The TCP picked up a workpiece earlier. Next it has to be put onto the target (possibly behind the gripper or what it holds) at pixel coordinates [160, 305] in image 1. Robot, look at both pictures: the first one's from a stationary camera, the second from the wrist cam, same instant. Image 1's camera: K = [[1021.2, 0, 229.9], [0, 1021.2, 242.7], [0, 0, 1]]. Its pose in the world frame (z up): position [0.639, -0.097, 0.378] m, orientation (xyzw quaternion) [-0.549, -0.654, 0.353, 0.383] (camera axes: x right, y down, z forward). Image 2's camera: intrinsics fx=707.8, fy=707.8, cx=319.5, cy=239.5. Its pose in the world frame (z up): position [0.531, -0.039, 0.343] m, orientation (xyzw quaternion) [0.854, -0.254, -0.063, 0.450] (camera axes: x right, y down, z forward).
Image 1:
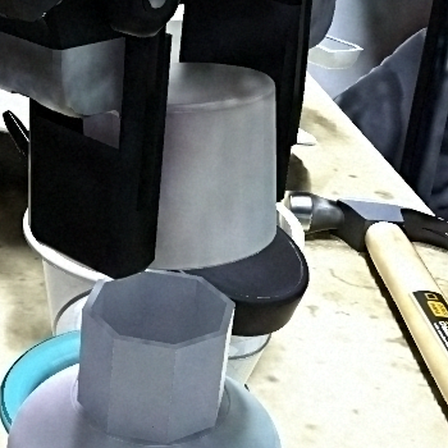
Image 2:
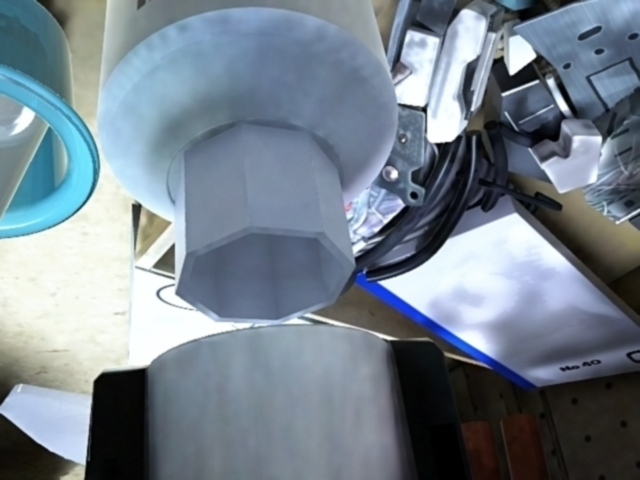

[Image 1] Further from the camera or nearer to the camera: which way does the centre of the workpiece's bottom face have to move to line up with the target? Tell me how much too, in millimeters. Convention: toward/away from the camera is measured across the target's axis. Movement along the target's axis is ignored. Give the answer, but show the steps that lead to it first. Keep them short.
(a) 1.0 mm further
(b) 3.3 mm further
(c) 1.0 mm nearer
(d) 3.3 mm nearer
Image 1: leading end at [179, 233], target at [160, 305]
Image 2: leading end at [269, 365], target at [264, 280]
Let g be the gap along the axis, d the offset away from image 1's camera, and s the offset to the right in image 1
s ≈ 1.9 mm
In image 1 it looks 12.2 mm out along the axis: 0.86 g + 0.52 d = 12.2
In image 2 it looks -0.3 mm across the axis (right is positive): -0.8 d - 0.6 s = -0.3
Solving: g = 14.8 mm, d = -1.0 mm
Answer: a
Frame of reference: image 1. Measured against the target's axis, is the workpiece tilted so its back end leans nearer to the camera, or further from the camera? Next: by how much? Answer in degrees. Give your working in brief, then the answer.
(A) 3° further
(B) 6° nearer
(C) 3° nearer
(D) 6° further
If it were straight, the workpiece would be seen about 63° from end-on
It's seen about 69° from end-on
Its back end leans 69 - 63 = 6° further from the camera, so its leading end points nearer to the camera
Answer: D
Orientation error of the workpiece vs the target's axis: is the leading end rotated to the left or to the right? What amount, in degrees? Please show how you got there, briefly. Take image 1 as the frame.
Leading end at [179, 233]
20 mm back along its center line: [174, 116]
If it were straight, that would be at [190, 120]
The difference has a component of 17.1 px to the left
At about 6.31 px/mm, that's 17.1 / 6.31 = 2.7 mm
Its back end leans asin(2.7 / 20) = 8° that way, so its leading end points to the right
Answer: Right, 8°
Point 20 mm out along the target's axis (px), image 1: [170, 201]
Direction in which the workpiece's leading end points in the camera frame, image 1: [0.02, 0.93, 0.36]
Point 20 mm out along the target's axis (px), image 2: [276, 407]
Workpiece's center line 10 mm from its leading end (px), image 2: [276, 441]
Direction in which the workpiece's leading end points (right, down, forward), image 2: [-0.11, -0.89, 0.44]
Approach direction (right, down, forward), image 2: [-0.12, -0.80, 0.59]
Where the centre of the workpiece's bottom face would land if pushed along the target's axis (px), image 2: [261, 272]
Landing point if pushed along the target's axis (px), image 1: [171, 309]
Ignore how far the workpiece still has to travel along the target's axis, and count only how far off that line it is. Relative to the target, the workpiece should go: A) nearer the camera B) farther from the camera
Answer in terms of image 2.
B
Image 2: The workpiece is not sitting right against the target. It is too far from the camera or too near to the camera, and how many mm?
Too near to the camera, by 2.2 mm.
